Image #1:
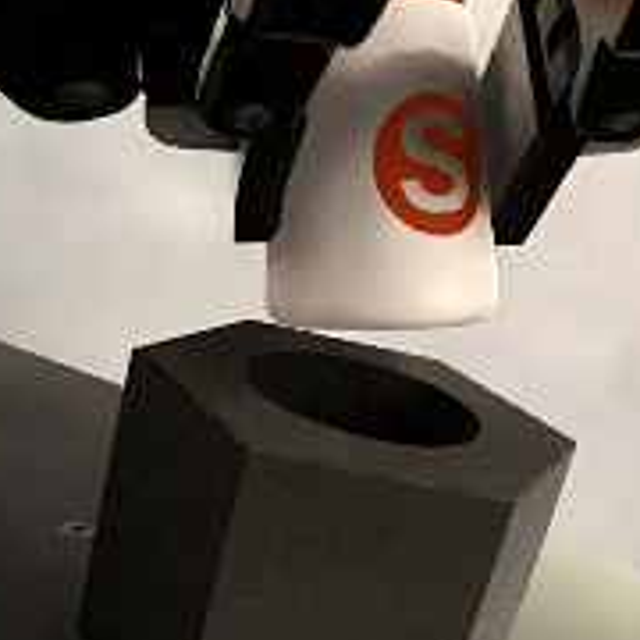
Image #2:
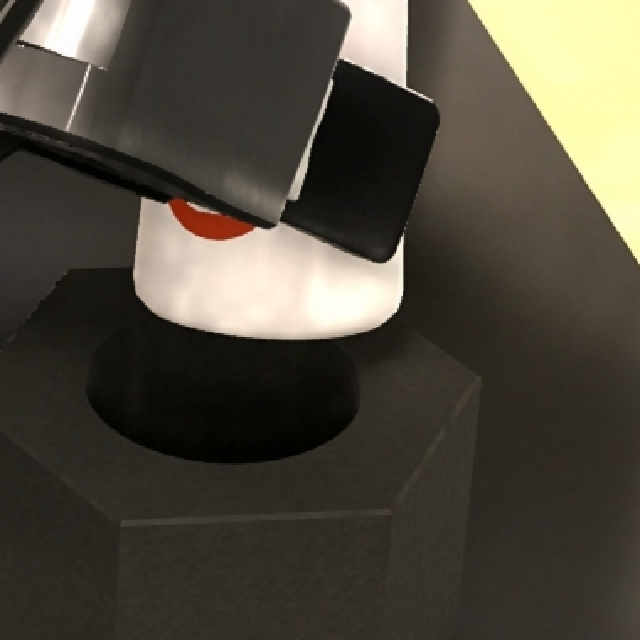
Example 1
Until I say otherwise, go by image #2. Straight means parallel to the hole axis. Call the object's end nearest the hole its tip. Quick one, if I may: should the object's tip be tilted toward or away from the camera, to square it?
Away
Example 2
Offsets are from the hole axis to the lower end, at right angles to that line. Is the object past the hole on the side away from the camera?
Yes
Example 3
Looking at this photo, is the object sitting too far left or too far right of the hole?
It's sitting too far right.
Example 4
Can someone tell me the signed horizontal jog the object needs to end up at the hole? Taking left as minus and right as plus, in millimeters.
-5 mm
